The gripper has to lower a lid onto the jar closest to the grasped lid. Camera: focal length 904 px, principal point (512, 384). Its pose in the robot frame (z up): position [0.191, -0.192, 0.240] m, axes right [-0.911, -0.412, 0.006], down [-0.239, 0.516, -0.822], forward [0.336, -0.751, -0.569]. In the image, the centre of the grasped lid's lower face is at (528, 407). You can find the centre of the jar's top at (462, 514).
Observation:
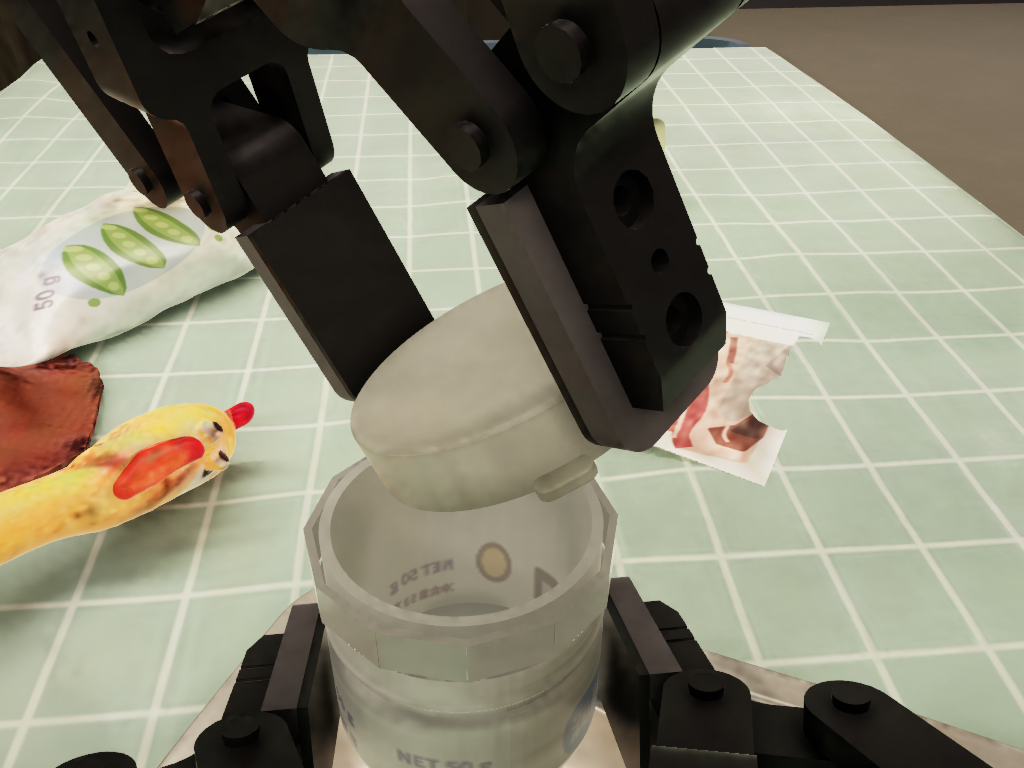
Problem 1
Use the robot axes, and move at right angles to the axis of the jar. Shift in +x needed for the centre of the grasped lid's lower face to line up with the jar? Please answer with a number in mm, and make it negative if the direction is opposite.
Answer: 5
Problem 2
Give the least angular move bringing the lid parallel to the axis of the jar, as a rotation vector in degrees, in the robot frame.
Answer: [5, -26, 0]
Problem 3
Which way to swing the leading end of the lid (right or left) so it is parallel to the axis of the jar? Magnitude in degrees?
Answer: 25° left
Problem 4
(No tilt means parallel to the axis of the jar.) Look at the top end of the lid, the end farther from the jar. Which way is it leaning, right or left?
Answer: Left
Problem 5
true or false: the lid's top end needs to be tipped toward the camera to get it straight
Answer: true
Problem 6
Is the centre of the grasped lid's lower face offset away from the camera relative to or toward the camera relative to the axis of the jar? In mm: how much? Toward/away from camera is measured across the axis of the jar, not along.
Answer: 10 mm away
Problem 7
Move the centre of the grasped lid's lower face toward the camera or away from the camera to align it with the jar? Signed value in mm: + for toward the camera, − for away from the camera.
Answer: 10
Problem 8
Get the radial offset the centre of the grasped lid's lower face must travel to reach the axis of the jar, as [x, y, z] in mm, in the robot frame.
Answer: [5.4, 13.9, 0.0]
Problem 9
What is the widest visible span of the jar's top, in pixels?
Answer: 287
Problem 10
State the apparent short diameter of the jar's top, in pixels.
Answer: 196
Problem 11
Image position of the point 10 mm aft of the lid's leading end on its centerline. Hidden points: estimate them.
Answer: (502, 357)
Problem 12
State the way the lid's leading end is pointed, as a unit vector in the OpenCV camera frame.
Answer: [0.43, 0.80, 0.42]
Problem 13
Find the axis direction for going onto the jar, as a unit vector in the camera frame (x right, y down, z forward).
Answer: [-0.01, 0.82, 0.57]
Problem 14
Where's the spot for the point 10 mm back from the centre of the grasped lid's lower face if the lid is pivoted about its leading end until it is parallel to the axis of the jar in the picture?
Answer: (529, 355)
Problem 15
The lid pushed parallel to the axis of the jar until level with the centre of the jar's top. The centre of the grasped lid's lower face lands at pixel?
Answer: (527, 473)
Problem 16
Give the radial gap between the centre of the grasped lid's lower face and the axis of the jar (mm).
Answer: 15
